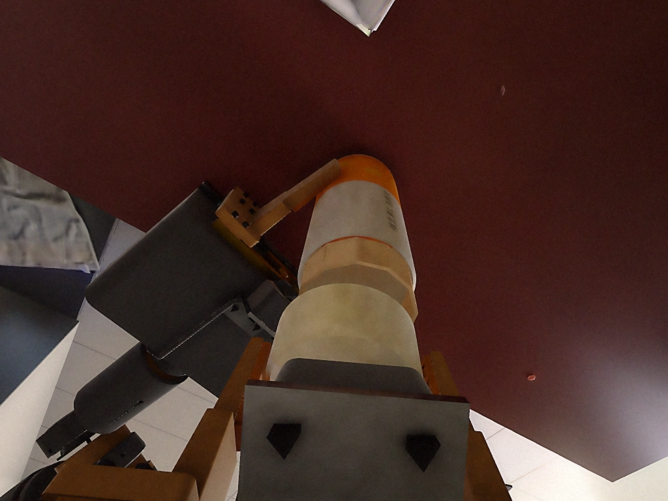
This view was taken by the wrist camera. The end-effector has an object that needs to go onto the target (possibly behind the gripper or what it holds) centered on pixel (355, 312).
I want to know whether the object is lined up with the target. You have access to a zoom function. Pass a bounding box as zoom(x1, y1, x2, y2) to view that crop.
zoom(200, 140, 480, 420)
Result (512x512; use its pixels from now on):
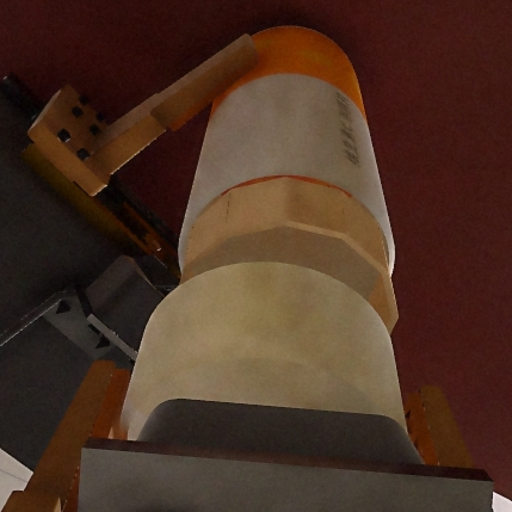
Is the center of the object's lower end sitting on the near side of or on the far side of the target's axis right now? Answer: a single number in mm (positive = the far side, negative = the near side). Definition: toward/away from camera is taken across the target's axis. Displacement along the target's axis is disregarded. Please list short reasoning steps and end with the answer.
Leading end at [266, 364], target at [284, 314]
Gap along the axis ≈ 10.1 mm
Pushed straight on, it lands at [267, 330]
Its miss has a component of 16.5 px to the far side
Scale that way ≈ 3.57 px/mm
Offset = 16.5 / 3.57 = 4.6 mm
=> +4.6
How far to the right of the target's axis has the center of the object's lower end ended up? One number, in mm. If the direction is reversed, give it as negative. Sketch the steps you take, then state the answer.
Leading end at [266, 364], target at [284, 314]
Gap along the axis ≈ 10.1 mm
Pushed straight on, it lands at [267, 330]
Its miss has a component of 16.6 px left
Scale that way ≈ 4.66 px/mm
Offset = 16.6 / 4.66 = 3.6 mm
=> -3.6
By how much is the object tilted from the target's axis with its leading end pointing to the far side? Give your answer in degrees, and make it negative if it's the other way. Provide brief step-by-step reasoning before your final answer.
If it were straight, the object would be seen about 44° from end-on
It's seen about 44° from end-on
Its back end leans 44 - 44 = 0°
=> 0
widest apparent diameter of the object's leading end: 253 px
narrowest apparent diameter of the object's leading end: 187 px
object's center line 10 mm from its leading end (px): [264, 401]
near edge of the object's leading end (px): [268, 261]
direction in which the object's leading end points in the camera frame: [0.06, -0.50, 0.86]
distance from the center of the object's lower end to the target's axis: 5.8 mm
